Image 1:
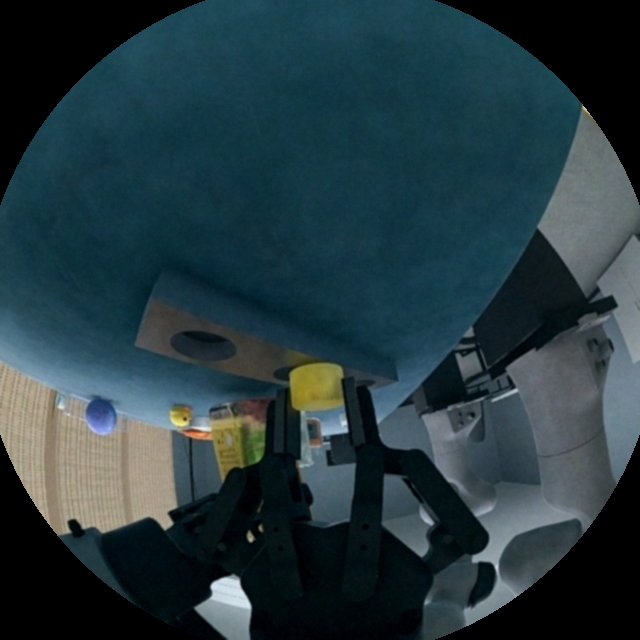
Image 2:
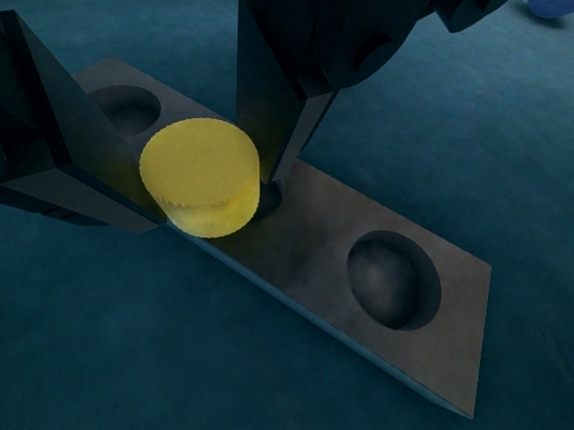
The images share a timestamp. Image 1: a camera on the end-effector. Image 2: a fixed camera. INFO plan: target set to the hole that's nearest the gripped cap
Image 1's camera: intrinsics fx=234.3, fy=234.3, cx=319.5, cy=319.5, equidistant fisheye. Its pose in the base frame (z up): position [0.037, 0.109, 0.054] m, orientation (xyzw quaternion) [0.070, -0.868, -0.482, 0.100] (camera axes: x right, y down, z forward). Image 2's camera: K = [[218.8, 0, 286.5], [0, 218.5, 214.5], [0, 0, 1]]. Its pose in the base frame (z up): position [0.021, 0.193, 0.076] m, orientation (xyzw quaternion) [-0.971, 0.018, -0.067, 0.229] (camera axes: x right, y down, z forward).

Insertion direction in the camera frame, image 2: [-0.12, 0.45, 0.89]
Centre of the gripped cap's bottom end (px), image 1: (316, 372)
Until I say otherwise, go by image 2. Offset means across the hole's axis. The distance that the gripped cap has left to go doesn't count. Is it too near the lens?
Yes
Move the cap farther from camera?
Yes
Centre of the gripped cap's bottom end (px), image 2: (214, 196)
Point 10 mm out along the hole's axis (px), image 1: (300, 390)
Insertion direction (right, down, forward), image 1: [-0.11, -0.85, 0.52]
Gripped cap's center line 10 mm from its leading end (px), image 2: (208, 178)
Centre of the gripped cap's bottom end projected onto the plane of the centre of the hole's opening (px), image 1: (315, 370)
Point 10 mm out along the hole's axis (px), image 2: (239, 165)
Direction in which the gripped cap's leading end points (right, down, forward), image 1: [-0.11, -0.85, 0.52]
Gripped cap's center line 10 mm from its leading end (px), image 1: (317, 389)
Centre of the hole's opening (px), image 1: (299, 374)
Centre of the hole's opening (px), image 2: (241, 184)
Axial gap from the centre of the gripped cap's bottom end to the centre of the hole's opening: 1 mm
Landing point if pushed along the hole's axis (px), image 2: (214, 198)
